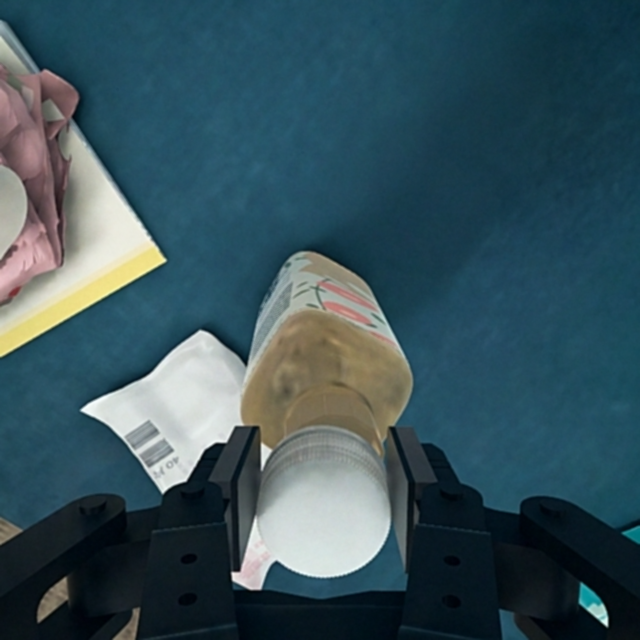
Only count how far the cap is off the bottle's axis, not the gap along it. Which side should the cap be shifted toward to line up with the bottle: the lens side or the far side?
the lens side

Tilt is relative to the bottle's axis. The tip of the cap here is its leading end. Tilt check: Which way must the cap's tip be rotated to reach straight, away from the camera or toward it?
The tip must be rotated 6° toward the camera.

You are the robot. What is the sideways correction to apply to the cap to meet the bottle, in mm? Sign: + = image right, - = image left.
+3.8 mm

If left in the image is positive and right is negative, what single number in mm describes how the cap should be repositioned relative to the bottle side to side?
-3.8 mm

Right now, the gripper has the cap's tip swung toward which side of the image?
Right
